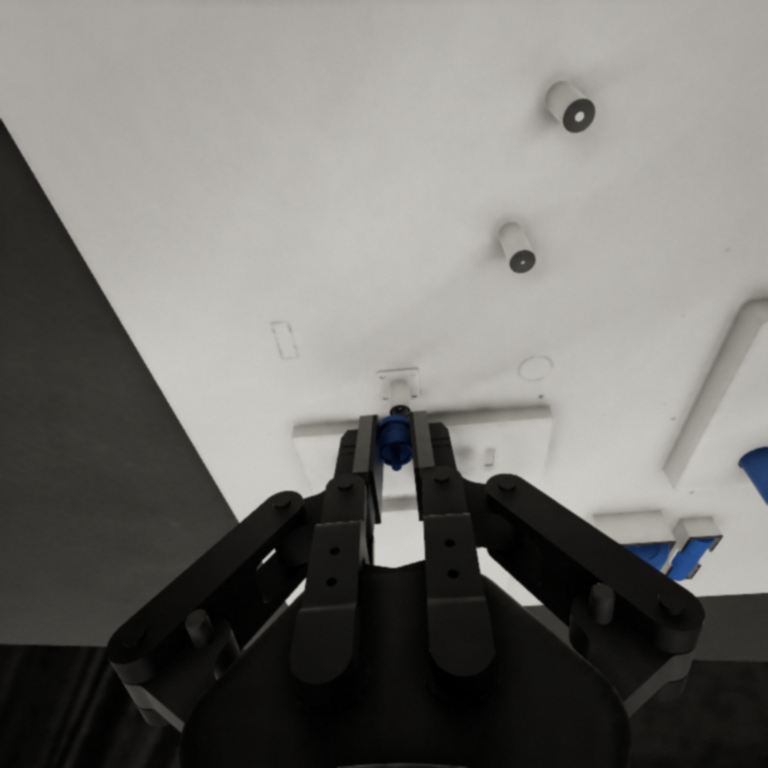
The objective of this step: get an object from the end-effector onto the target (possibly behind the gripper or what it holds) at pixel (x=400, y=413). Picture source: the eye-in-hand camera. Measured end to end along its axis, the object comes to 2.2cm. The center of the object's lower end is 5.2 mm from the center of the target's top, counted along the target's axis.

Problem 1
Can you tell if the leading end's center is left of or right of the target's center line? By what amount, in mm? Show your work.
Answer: Leading end at (395, 428), target at (400, 413)
Gap along the axis ≈ 5.2 mm
Pushed straight on, it lands at (395, 418)
Its miss has a component of 5.5 px left
Scale that way ≈ 2.49 px/mm
Offset = 5.5 / 2.49 = 2.2 mm
Answer: left, 2.2 mm

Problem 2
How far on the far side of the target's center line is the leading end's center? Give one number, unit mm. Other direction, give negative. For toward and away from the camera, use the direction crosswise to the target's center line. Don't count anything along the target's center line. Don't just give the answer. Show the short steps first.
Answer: Leading end at (395, 428), target at (400, 413)
Gap along the axis ≈ 5.2 mm
Pushed straight on, it lands at (395, 418)
Its miss has a component of 5.0 px away from the camera
Scale that way ≈ 1.69 px/mm
Offset = 5.0 / 1.69 = 3.0 mm
Answer: 3.0

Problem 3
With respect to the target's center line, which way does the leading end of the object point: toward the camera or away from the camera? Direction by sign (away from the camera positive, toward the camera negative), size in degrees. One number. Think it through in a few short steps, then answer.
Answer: If it were straight, the object would be seen about 49° from end-on
It's seen about 40° from end-on
Its back end leans 49 - 40 = 9° toward the camera, so its leading end points away from the camera
Answer: 9
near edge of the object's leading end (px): (394, 413)
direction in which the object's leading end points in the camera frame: [-0.01, -0.57, 0.82]
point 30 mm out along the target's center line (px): (403, 475)
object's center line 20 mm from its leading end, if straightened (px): (397, 469)
